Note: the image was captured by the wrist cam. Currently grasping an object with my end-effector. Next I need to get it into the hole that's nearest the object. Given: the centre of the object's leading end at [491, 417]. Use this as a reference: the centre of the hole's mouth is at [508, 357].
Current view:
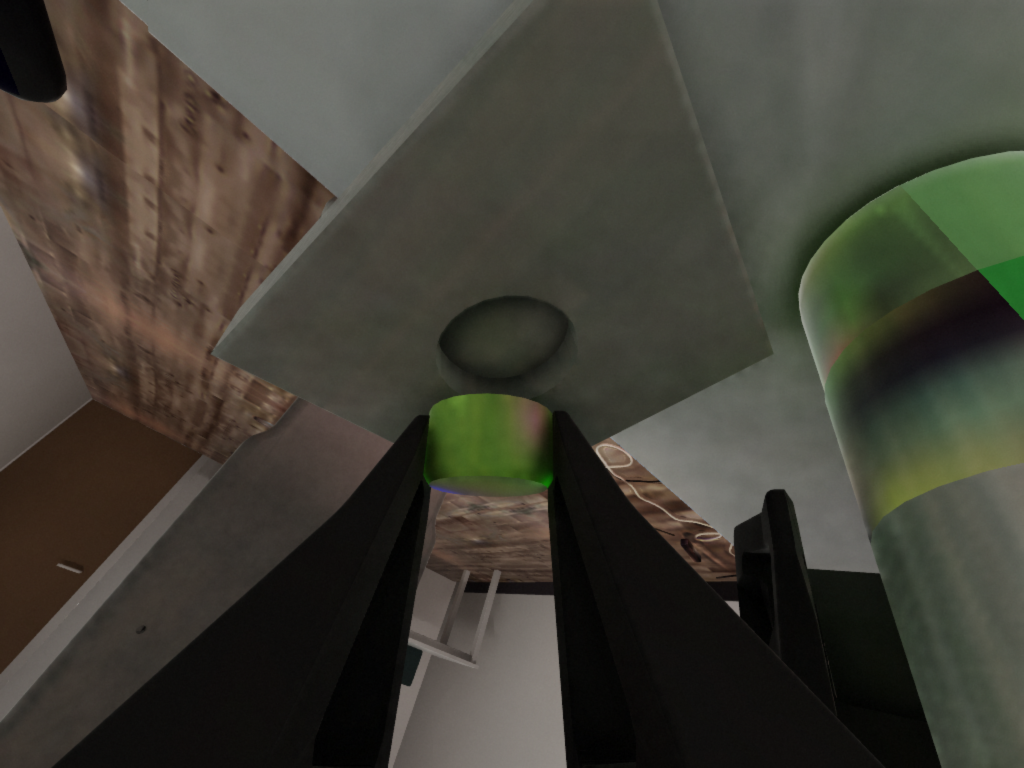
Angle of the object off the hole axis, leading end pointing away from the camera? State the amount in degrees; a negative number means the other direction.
-18
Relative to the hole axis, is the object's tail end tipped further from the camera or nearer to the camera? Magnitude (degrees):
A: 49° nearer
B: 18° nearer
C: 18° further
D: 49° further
C
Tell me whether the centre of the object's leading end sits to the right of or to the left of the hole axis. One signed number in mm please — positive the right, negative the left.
-6.2
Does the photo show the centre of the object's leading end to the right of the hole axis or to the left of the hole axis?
left
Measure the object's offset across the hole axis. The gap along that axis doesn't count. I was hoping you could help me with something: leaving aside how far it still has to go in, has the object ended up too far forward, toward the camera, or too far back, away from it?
back
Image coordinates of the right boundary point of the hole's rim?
[578, 347]
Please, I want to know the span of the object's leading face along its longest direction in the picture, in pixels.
123 px
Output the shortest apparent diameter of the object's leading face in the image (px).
42 px
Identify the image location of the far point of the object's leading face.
[498, 436]
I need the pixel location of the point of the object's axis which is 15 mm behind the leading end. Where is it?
[488, 478]
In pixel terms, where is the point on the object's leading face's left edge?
[431, 417]
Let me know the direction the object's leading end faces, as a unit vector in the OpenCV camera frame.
[0.02, -0.91, 0.42]
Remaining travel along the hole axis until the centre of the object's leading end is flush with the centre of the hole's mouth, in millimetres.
8.4 mm
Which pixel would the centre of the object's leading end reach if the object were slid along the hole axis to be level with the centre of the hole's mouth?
[488, 393]
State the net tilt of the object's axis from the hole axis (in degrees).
21°
